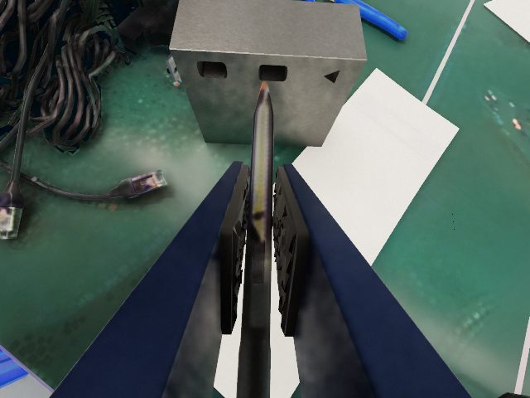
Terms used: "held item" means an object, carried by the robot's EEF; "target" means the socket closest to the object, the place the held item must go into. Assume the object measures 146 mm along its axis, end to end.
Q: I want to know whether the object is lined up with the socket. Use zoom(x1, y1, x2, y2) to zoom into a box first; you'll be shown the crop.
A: zoom(210, 0, 360, 150)
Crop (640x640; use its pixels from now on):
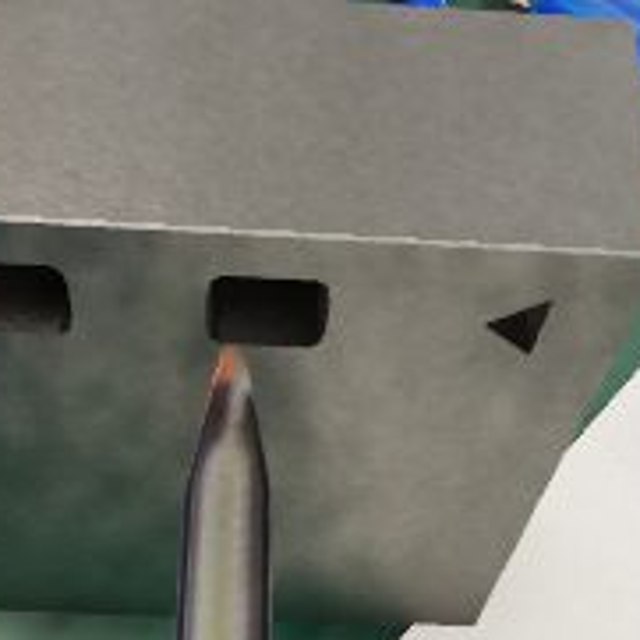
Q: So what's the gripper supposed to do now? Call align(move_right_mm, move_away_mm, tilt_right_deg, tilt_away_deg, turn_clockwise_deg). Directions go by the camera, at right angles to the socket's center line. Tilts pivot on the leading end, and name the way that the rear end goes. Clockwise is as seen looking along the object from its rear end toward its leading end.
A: align(4.0, 6.2, 0, -2, 0)
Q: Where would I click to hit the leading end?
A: [233, 350]
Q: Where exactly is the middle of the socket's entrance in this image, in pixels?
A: [267, 313]
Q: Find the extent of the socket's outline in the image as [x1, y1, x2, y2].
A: [205, 274, 333, 349]
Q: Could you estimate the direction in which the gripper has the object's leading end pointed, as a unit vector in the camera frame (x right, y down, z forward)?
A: [0.03, -0.96, 0.29]
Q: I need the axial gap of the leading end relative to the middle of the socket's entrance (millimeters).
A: 12.6
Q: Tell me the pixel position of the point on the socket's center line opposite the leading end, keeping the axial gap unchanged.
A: [266, 391]
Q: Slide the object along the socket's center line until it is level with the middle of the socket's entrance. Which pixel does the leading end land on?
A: [236, 269]
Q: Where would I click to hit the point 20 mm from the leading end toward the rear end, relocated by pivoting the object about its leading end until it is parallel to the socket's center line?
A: [229, 491]
